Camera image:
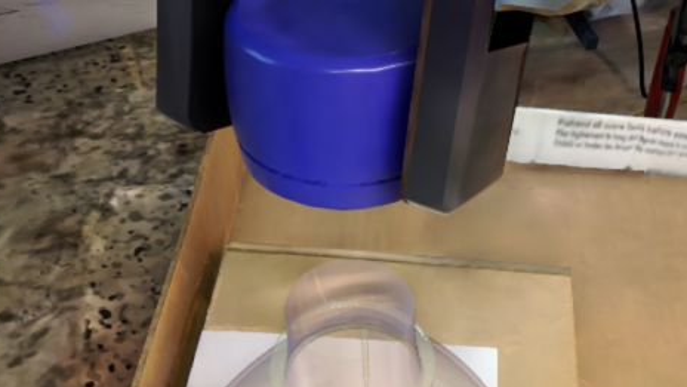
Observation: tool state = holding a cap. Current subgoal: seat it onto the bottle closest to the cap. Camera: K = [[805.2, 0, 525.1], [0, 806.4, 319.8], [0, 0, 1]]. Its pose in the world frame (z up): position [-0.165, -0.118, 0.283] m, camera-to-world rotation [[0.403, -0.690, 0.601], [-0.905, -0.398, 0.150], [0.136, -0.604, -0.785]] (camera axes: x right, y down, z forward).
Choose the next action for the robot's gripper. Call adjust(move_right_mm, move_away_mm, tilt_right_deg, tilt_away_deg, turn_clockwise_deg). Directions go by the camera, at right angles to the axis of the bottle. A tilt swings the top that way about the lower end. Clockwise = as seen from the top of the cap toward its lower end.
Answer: adjust(-0.6, -3.4, 0, -8, 0)

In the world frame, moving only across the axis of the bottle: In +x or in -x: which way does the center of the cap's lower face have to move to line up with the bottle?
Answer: -x

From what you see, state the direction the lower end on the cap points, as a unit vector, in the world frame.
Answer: [-0.11, -0.08, -0.99]

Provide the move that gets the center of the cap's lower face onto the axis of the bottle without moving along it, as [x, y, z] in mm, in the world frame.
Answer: [-3.2, -1.4, 0.0]

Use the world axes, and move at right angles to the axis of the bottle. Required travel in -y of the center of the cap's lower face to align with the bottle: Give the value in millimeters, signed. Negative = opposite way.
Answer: +1
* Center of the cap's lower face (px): (346, 152)
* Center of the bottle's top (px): (350, 305)
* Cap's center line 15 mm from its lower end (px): (341, 58)
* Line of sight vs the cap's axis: 57°
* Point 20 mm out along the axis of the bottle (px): (346, 228)
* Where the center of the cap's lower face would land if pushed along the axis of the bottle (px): (353, 290)
